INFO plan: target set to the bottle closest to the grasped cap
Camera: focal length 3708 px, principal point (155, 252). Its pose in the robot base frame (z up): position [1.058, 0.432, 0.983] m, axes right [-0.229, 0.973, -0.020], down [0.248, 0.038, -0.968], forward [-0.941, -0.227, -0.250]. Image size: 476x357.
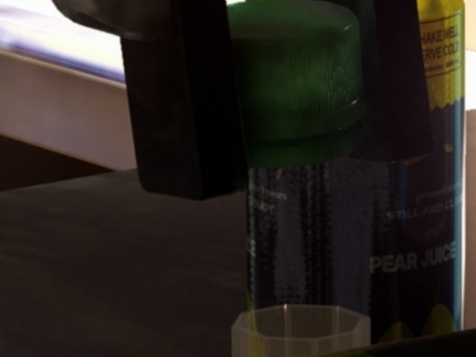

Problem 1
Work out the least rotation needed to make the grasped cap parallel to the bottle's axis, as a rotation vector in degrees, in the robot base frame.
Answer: [-1, -5, 0]

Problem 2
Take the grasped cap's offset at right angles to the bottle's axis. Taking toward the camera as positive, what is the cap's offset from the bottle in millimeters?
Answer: -2 mm

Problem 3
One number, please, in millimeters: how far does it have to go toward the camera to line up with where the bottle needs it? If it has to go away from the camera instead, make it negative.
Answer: +2 mm

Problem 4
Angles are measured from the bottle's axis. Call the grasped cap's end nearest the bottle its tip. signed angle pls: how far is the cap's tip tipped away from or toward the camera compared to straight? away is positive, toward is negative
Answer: +4°

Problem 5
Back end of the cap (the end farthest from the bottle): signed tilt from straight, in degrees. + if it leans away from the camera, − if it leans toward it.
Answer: -4°

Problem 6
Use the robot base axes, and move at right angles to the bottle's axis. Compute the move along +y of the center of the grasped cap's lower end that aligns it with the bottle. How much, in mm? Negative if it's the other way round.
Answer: 3

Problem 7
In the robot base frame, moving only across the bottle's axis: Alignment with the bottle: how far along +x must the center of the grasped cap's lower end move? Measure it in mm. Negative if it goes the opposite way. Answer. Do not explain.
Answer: 2

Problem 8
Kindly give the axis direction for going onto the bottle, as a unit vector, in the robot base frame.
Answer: [0.00, 0.00, -1.00]
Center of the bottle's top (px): (301, 322)
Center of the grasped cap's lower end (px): (278, 143)
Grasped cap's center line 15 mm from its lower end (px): (273, 44)
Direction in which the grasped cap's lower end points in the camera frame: [0.06, 0.95, 0.32]
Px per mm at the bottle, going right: 6.8
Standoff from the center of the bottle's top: 26 mm
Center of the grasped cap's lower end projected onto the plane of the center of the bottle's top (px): (280, 318)
